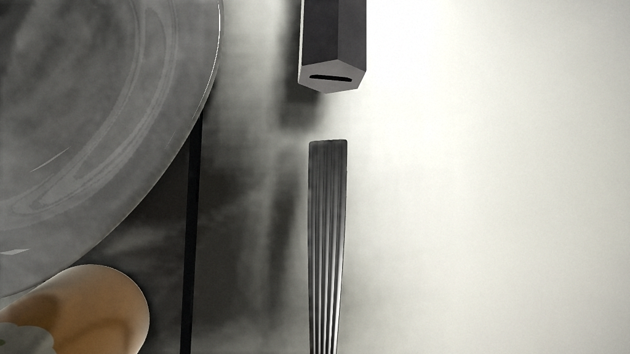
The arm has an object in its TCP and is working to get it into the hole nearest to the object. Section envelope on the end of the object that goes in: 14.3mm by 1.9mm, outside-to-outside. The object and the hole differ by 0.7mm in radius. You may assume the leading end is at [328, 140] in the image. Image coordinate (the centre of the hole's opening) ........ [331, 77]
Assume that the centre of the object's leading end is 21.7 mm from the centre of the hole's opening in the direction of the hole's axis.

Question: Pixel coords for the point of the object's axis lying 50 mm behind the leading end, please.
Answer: [325, 280]
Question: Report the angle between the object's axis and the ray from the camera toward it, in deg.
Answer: 67°
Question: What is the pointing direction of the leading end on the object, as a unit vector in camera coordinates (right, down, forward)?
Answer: [0.03, -0.95, 0.31]
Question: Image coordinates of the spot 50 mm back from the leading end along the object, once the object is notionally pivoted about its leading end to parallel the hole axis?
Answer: [324, 280]
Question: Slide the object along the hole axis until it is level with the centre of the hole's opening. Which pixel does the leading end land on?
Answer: [329, 86]
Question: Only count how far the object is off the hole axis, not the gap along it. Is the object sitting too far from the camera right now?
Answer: Yes
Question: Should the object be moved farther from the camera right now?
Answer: No
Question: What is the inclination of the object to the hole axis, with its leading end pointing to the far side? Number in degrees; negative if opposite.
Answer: 2
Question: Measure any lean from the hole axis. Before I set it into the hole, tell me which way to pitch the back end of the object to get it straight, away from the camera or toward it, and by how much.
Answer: Away from the camera by 2°
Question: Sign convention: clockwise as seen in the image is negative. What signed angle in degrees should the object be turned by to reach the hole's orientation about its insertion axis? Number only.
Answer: -19
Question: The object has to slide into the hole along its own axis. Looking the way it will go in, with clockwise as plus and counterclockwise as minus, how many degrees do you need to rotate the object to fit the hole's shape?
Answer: +19°
